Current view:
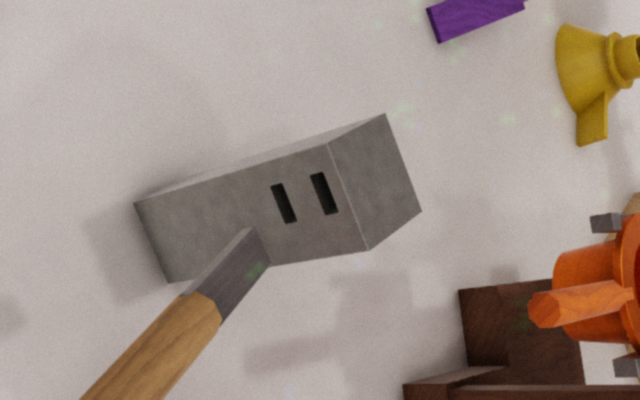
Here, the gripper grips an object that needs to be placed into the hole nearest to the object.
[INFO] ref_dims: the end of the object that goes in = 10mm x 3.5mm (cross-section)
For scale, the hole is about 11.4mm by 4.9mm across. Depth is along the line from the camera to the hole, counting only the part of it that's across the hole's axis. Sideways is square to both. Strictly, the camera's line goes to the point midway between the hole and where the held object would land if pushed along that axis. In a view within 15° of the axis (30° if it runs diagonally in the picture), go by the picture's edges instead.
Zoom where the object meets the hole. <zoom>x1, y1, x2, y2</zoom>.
<zoom>90, 90, 390, 390</zoom>
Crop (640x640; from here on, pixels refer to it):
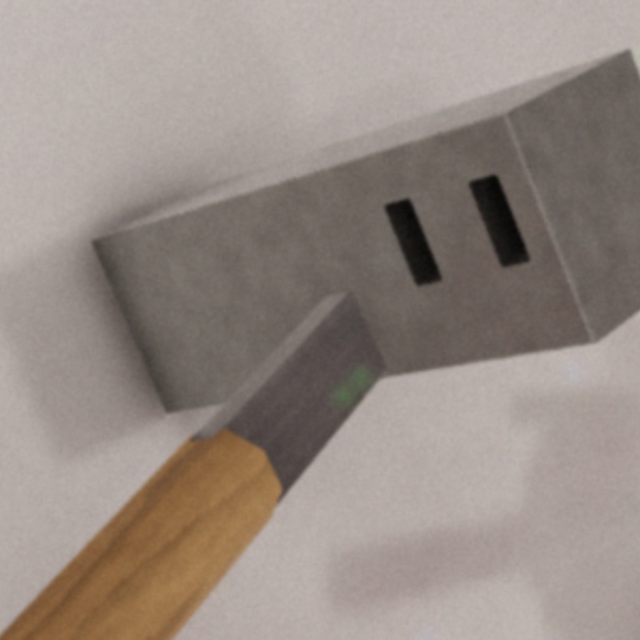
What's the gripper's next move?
Swing the object's rear end 11° toward the top of the picture and 12° further from the camera, pivoting on its leading end. Roll it 4° anticlockwise, as seen from its rear end. Shift the object 2.4 mm toward the top of the picture. Then guide it straight in.
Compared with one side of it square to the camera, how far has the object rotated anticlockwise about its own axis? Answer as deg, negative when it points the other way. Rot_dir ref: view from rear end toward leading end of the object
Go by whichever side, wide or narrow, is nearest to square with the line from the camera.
-30
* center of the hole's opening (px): (499, 221)
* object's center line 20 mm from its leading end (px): (271, 430)
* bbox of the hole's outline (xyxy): [467, 173, 531, 267]
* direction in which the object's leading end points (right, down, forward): [0.35, -0.42, 0.84]
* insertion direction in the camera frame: [0.59, -0.36, 0.72]
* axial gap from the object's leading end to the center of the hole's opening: 28.5 mm
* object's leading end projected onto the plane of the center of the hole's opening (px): (511, 238)
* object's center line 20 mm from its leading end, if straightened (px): (225, 414)
